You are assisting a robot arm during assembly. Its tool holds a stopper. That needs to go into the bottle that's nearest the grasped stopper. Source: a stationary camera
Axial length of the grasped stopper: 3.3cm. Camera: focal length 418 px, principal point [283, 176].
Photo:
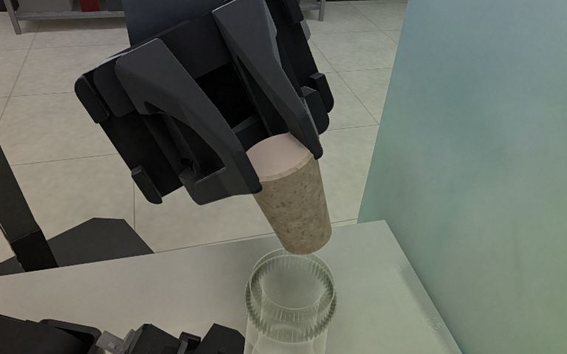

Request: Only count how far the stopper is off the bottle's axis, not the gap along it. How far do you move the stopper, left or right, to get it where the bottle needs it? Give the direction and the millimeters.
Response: 2.9 mm left
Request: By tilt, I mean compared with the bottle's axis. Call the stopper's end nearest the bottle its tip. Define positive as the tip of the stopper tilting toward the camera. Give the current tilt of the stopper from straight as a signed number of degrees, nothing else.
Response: 2
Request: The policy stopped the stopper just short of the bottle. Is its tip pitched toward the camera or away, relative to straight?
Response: Its tip is pitched toward the camera.
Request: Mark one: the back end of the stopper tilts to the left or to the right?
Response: left
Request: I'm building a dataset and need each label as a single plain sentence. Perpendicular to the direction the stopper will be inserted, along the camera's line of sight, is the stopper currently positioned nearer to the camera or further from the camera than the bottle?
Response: It is positioned further from the camera.
